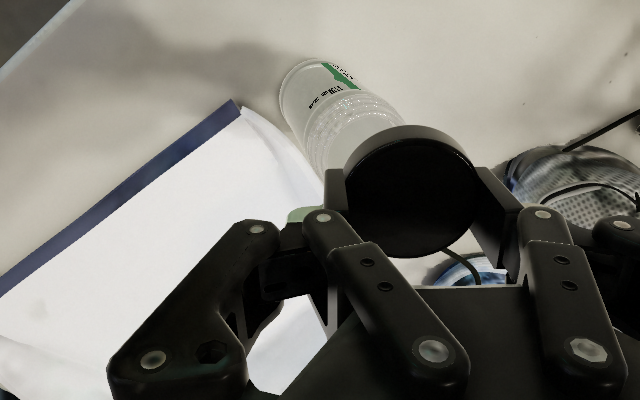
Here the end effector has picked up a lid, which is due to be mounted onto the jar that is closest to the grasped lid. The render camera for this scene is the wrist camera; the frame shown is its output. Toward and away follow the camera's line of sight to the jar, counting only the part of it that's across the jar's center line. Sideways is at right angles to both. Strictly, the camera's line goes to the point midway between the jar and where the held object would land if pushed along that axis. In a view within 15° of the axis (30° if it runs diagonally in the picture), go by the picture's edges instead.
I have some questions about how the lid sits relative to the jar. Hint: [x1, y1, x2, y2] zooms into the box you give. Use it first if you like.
[260, 60, 540, 340]
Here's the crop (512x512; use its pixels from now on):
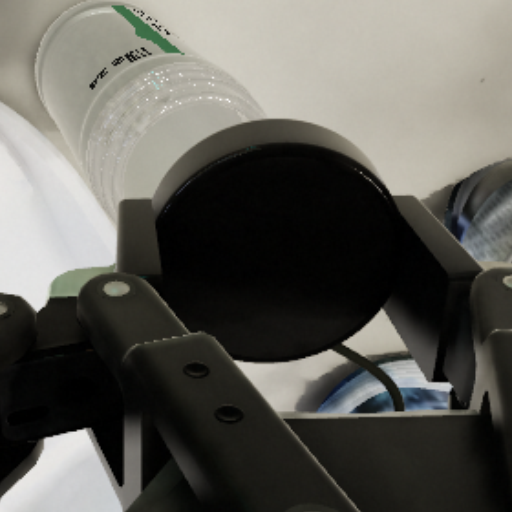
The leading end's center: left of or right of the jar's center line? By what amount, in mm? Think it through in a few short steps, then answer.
Leading end at (265, 231), jar at (198, 179)
Gap along the axis ≈ 31.7 mm
Pushed straight on, it lands at (212, 173)
Its miss has a component of 14.6 px right
Scale that way ≈ 4.2 px/mm
Offset = 14.6 / 4.2 = 3.5 mm
=> Right, 3.5 mm
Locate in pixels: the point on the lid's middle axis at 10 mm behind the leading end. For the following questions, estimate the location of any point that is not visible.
(272, 256)
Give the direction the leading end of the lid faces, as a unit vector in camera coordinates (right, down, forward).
[0.03, -0.51, 0.86]
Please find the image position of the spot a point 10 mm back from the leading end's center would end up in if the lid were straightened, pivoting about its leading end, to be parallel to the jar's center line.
(286, 254)
